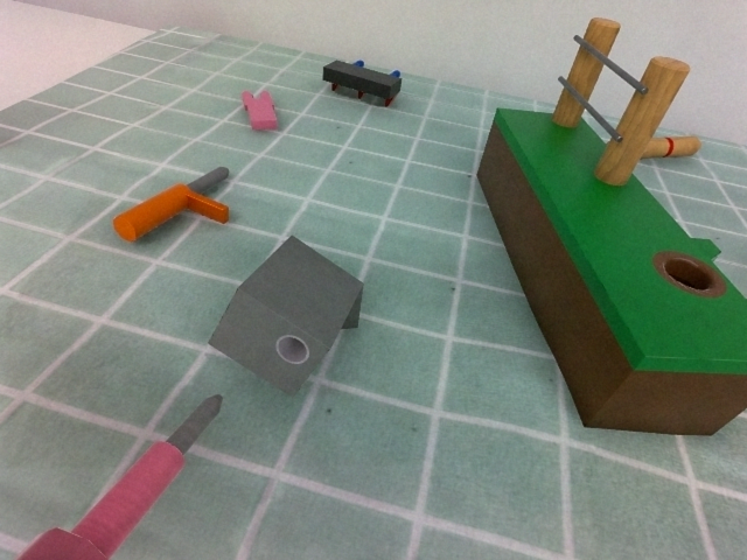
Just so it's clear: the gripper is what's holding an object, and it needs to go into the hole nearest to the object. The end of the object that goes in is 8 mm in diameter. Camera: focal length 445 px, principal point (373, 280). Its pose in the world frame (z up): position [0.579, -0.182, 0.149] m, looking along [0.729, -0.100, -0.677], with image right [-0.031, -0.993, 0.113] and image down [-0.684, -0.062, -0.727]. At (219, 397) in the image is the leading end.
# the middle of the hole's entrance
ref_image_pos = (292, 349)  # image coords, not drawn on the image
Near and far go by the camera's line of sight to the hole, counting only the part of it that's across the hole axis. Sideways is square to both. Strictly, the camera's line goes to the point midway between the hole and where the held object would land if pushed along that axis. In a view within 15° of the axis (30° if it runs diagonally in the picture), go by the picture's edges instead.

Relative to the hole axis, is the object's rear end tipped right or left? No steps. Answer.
Left

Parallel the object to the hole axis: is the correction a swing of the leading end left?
Yes

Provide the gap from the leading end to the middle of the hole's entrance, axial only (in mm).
34.5 mm

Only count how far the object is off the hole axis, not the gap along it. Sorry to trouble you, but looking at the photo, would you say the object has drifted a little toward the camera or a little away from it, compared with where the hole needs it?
toward

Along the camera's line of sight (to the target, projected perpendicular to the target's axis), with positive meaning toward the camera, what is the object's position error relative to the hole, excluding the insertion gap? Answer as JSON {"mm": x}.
{"mm": 5.7}

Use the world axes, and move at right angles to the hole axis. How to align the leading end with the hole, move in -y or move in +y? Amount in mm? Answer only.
-y, 5.5 mm

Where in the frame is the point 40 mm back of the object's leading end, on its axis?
(88, 547)

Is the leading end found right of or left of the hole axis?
Left

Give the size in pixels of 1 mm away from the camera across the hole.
2.3

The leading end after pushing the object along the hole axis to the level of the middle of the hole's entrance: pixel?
(275, 322)

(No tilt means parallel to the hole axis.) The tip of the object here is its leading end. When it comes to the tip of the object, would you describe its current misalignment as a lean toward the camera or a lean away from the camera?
Away

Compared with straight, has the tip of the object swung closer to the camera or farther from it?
farther

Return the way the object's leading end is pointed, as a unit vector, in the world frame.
[0.91, -0.31, -0.28]

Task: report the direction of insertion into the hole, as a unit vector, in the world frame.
[0.93, -0.27, -0.23]

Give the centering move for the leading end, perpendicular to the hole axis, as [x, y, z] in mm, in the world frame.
[-3.7, -5.5, -8.6]

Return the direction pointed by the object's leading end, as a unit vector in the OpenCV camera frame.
[0.25, -0.40, 0.88]
